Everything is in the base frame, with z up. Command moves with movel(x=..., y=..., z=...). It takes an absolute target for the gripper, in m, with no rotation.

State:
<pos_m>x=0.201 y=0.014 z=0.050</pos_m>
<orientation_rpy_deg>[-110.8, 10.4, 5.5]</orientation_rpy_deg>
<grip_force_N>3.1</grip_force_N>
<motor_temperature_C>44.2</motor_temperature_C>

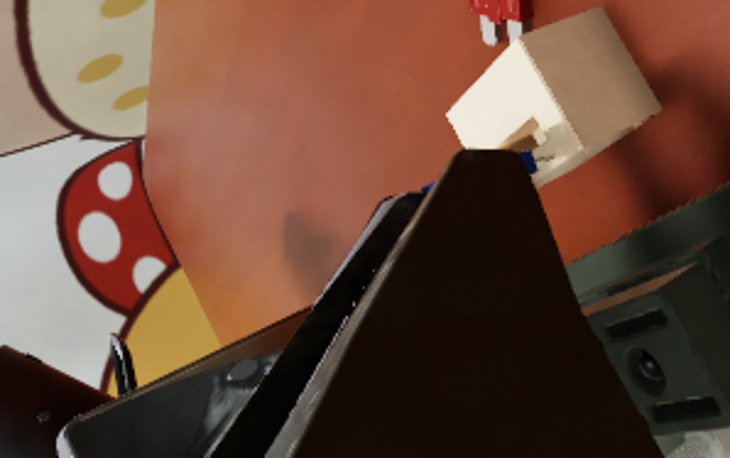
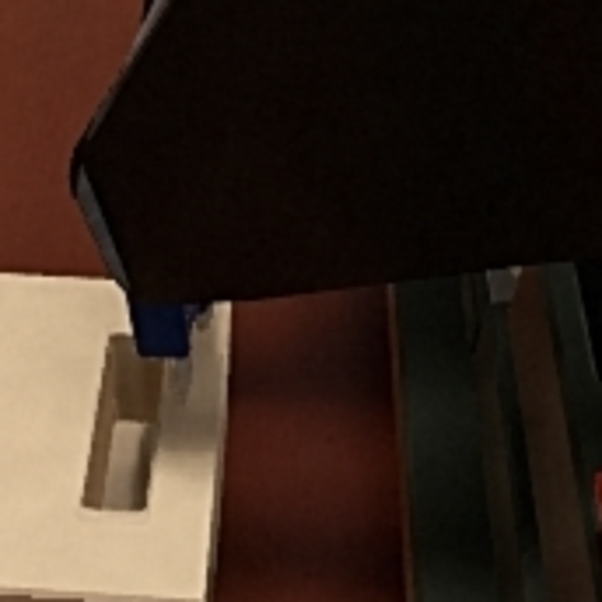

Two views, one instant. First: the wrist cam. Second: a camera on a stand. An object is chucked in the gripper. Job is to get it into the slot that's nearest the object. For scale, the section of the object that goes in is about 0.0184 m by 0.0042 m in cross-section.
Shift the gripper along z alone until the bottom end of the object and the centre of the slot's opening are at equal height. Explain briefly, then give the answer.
Now at x=0.201 y=0.014 z=0.050
Move by x=0.000 y=0.000 z=-0.002
x: 0.201 + 0.000 = 0.201
y: 0.014 + 0.000 = 0.014
z: 0.050 - 0.002 = 0.048
Answer: movel(x=0.201, y=0.014, z=0.048)
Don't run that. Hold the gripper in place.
movel(x=0.201, y=0.014, z=0.050)
